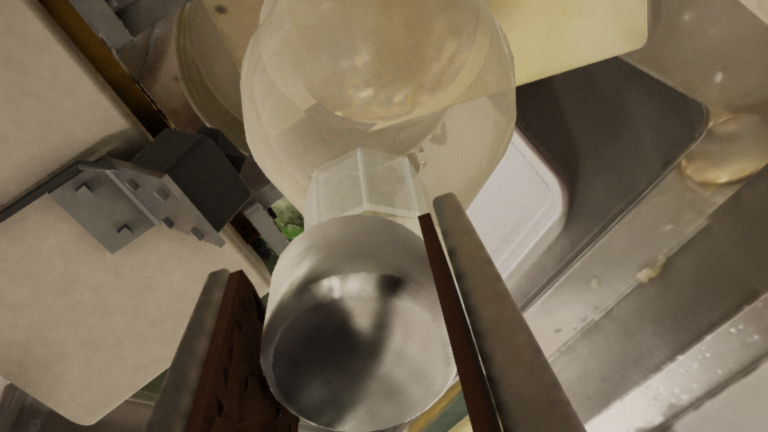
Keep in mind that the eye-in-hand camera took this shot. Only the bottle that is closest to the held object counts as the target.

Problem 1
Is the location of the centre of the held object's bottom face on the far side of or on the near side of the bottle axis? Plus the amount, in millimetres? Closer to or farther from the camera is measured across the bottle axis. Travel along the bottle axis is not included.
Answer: far side, 3 mm

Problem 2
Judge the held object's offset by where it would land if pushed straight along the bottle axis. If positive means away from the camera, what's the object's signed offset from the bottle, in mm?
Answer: +3 mm
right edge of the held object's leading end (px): [442, 282]
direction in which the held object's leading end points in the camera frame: [-0.07, -0.45, 0.89]
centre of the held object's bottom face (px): [357, 290]
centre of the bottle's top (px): [372, 256]

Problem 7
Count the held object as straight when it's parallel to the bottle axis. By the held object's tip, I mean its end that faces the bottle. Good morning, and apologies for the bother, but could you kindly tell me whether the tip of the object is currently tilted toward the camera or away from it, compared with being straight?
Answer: Away
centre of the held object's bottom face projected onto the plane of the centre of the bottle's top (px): [355, 267]
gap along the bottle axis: 6 mm
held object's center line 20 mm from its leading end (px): [361, 366]
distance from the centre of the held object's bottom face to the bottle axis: 4 mm
